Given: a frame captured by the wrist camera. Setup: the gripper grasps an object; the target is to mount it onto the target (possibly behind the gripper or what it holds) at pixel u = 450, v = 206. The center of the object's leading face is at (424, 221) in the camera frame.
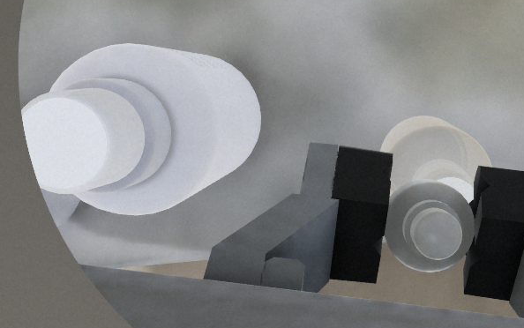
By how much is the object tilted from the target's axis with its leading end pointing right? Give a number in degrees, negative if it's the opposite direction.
-2

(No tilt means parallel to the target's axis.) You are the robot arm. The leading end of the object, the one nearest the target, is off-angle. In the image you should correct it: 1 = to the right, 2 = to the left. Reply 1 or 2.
1

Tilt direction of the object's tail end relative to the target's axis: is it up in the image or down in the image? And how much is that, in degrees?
up, 3 deg

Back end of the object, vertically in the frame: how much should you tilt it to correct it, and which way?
3°, down

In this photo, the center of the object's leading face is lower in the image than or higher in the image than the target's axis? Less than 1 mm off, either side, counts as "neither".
lower

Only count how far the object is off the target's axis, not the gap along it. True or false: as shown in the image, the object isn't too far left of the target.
False

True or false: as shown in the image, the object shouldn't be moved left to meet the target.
True
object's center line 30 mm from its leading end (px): (438, 235)
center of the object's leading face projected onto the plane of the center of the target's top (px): (423, 219)
